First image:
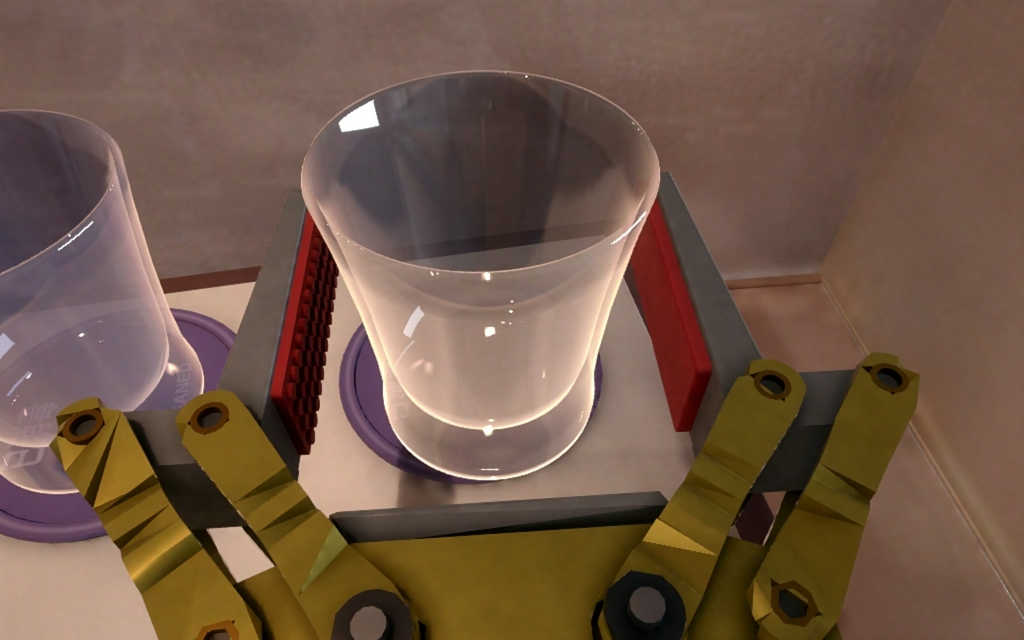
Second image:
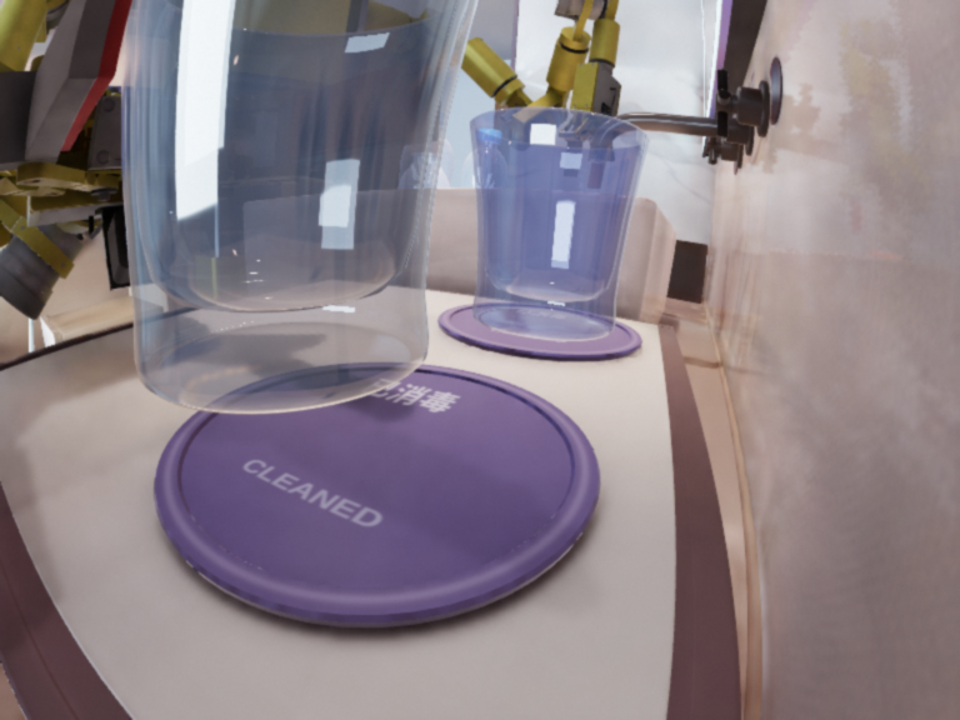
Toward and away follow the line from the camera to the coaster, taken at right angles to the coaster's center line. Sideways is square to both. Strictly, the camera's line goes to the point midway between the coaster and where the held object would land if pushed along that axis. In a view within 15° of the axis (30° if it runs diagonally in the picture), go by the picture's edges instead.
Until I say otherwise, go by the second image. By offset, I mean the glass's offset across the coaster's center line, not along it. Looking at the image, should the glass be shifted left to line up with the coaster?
No

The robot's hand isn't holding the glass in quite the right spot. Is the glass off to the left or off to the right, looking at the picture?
It's off to the left.

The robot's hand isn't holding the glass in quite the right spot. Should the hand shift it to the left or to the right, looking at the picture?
It should shift it to the right.

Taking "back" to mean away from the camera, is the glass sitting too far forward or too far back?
too far back
